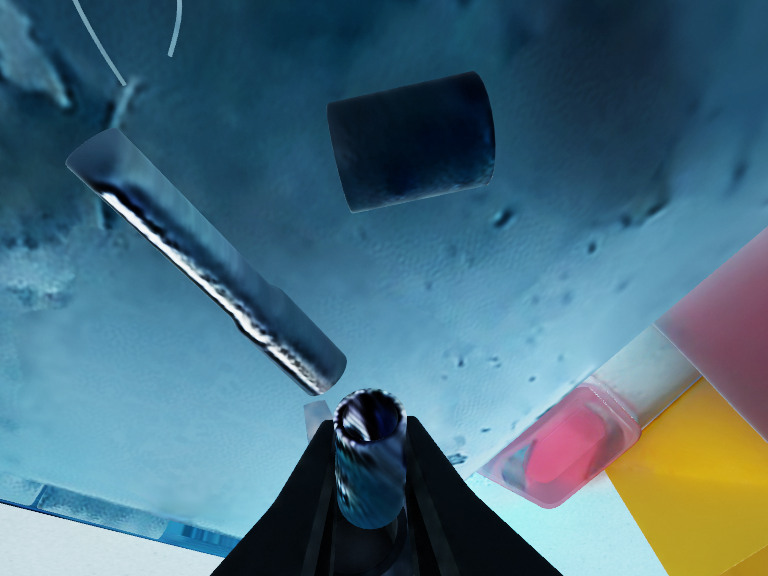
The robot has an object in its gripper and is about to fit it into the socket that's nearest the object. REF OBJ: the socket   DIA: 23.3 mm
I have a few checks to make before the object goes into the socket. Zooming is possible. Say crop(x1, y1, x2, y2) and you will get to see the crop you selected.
crop(260, 286, 550, 576)
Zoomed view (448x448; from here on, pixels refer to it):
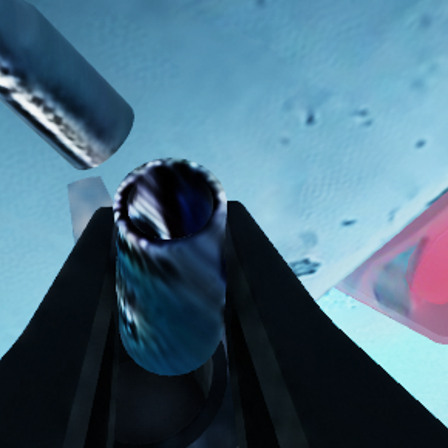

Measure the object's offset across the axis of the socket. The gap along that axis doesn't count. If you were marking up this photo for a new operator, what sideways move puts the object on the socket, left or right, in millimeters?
Left, 5.1 mm

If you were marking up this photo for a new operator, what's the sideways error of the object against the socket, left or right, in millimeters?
Right, 5.1 mm

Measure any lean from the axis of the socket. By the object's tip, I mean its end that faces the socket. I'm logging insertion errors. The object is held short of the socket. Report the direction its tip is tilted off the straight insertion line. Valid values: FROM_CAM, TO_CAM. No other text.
FROM_CAM

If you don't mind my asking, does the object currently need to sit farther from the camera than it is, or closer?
closer

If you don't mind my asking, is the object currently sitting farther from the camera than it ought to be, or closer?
farther

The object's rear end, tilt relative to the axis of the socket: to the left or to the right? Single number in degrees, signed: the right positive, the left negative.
0

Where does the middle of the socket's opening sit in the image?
[142, 366]

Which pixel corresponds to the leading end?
[171, 321]

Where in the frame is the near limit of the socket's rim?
[143, 444]

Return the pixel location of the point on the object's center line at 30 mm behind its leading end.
[170, 211]

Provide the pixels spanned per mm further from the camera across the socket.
6.0

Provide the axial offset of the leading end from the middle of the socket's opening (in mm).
3.0 mm

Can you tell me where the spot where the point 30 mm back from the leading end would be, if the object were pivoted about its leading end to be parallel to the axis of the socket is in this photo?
[170, 198]

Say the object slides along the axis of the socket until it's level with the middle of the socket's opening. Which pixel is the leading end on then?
[171, 332]

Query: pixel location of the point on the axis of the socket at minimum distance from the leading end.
[142, 356]
